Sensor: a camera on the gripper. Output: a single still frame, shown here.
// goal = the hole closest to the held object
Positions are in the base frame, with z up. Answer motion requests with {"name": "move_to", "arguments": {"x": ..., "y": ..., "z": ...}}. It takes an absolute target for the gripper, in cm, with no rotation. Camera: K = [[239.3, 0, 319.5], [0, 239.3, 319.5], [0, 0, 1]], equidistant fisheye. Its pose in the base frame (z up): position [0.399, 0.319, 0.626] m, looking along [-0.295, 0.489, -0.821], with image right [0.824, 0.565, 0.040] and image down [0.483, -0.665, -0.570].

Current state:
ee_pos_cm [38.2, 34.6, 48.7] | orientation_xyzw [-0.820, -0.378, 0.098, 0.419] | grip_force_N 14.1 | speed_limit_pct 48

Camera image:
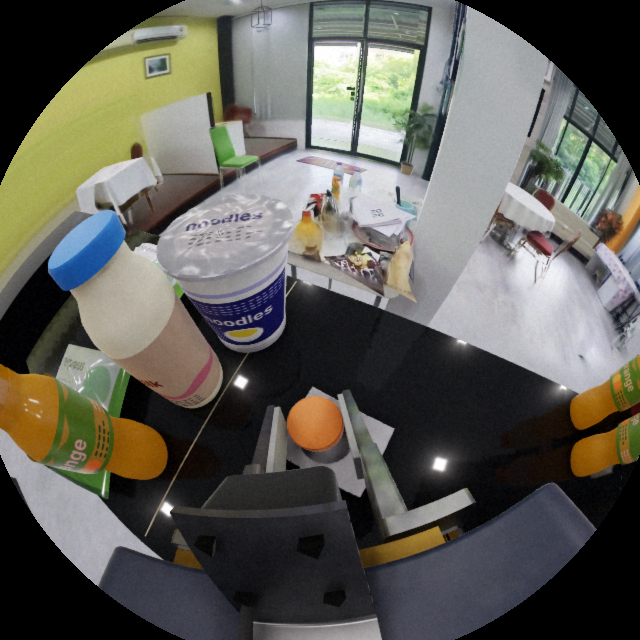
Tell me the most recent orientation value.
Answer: [-0.820, -0.378, 0.098, 0.419]

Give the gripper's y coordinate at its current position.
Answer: 34.6 cm

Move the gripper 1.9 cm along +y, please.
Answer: {"name": "move_to", "arguments": {"x": 38.2, "y": 36.5, "z": 48.7}}

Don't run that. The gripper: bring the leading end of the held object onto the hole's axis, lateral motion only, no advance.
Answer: {"name": "move_to", "arguments": {"x": 39.0, "y": 34.5, "z": 48.7}}
